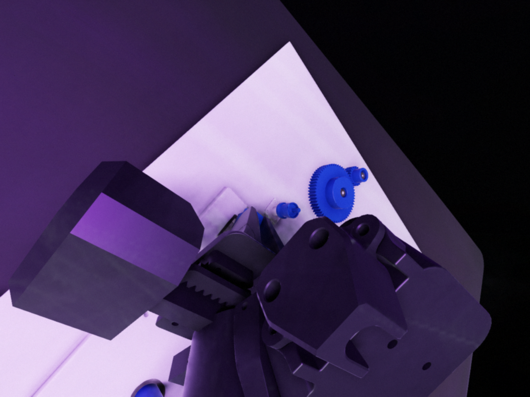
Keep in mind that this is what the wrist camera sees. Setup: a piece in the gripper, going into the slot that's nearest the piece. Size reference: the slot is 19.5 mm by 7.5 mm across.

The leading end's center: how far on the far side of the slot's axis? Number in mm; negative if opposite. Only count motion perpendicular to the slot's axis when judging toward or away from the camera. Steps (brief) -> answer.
Leading end at [237, 225], slot at [230, 230]
Gap along the axis ≈ 5.7 mm
Pushed straight in, it lands at [233, 225]
Its miss has a component of 2.5 px farther from the camera
Scale that way ≈ 1.12 px/mm
Offset = 2.5 / 1.12 = 2.2 mm
=> 2.2

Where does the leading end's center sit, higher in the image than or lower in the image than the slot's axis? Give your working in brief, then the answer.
Leading end at [237, 225], slot at [230, 230]
Gap along the axis ≈ 5.7 mm
Pushed straight in, it lands at [233, 225]
Its miss has a component of 4.8 px up in the image
Scale that way ≈ 1.27 px/mm
Offset = 4.8 / 1.27 = 3.8 mm
=> higher

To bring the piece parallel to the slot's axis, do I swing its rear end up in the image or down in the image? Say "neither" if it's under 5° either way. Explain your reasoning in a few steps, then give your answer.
Leading end at [237, 225]
10 mm back along its center line: [244, 223]
If it were straight, that would be at [243, 225]
The difference has a component of 2.6 px up in the image
At about 1.34 px/mm, that's 2.6 / 1.34 = 1.9 mm
Its rear end leans asin(1.9 / 10) = 11° that way, so its leading end points down in the image
=> down

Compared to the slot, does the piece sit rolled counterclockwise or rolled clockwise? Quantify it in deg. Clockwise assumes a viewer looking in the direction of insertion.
counterclockwise, 9°

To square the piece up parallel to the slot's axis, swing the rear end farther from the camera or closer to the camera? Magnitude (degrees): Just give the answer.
closer, 4°

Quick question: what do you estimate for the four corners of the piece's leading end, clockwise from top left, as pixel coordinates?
[238, 213], [244, 218], [235, 237], [229, 233]

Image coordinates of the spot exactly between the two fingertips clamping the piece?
[253, 215]

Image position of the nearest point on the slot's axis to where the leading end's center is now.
[234, 230]
